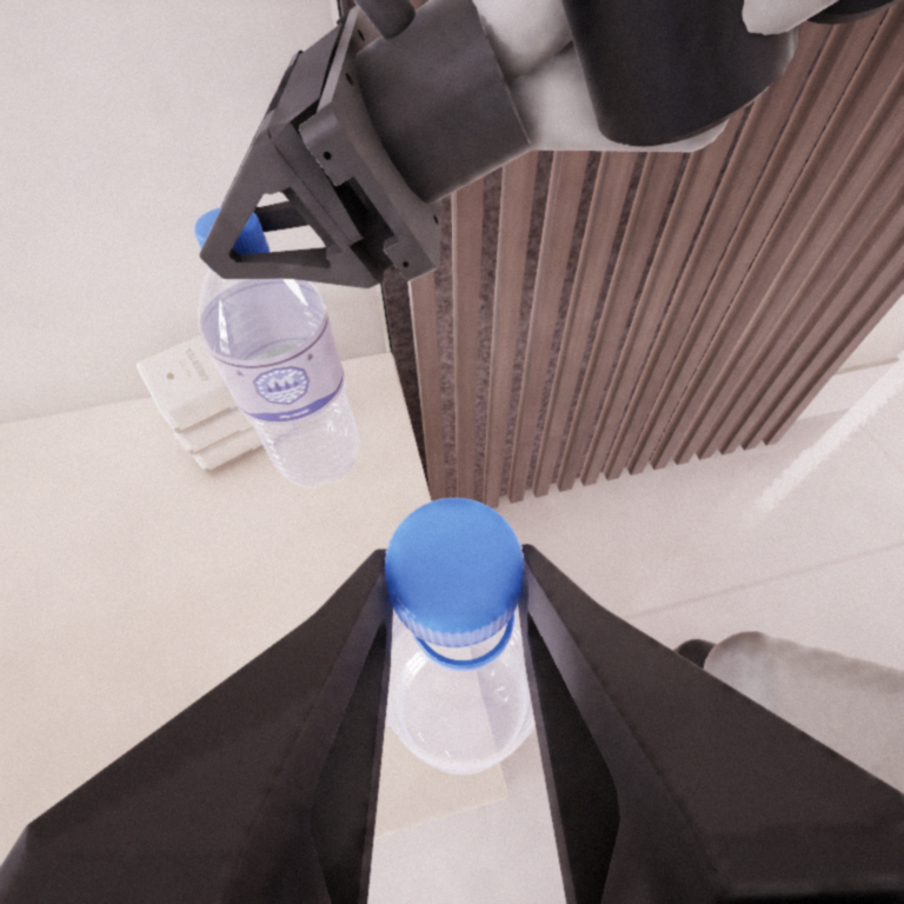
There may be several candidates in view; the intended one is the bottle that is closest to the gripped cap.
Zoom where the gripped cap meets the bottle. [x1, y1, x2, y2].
[330, 490, 580, 740]
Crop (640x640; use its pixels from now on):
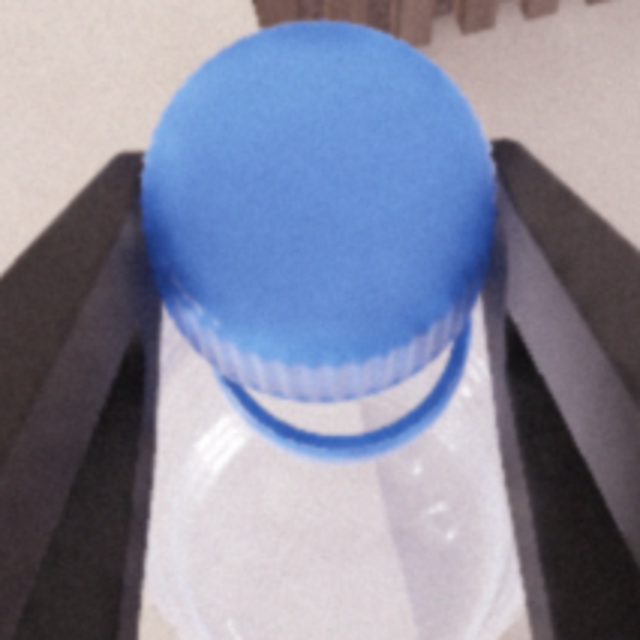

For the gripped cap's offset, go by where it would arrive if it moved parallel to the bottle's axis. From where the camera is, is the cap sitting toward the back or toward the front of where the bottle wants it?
front

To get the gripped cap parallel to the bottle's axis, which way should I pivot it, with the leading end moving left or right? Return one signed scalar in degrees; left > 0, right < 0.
0

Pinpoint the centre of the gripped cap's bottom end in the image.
(319, 226)

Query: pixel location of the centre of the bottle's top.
(338, 281)

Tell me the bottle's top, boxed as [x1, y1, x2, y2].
[216, 166, 461, 407]

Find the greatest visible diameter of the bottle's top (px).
248

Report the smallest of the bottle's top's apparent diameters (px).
241

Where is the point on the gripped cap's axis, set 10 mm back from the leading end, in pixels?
(318, 189)

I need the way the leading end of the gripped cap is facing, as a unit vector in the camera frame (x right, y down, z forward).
[0.01, 0.51, 0.86]

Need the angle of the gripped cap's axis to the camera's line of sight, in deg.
17

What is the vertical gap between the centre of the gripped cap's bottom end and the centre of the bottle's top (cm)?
2.39

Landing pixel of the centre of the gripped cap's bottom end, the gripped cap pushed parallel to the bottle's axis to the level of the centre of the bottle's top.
(321, 311)
